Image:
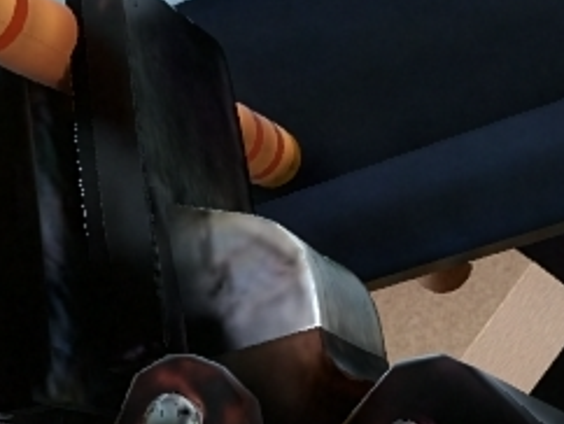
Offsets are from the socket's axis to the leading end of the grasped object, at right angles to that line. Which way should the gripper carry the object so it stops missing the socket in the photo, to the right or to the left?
It should carry it to the right.

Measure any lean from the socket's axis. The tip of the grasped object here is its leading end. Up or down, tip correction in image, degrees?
Down 2°

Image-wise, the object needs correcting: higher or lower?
Lower

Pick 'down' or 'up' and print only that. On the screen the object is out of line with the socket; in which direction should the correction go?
down

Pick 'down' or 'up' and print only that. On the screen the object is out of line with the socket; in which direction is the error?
up
